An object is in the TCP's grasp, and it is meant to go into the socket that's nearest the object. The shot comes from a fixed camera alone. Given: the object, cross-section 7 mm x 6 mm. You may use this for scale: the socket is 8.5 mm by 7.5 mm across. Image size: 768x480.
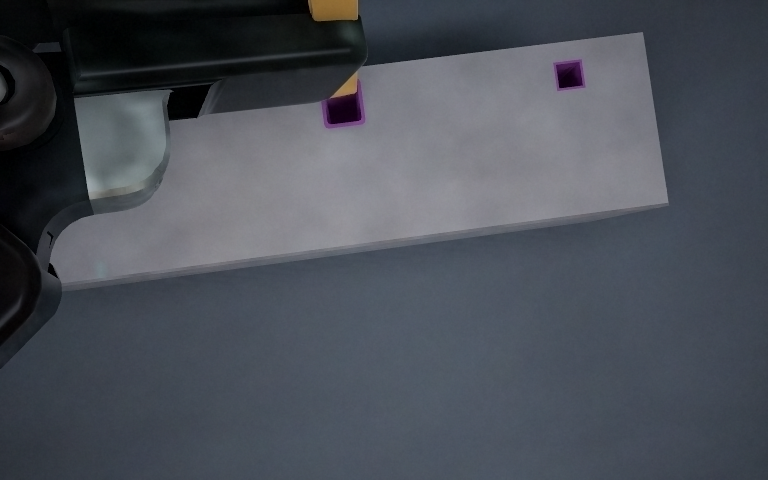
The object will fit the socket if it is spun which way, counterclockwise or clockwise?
clockwise
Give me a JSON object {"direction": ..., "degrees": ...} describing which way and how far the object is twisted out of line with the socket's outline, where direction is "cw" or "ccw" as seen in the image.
{"direction": "ccw", "degrees": 4.6}
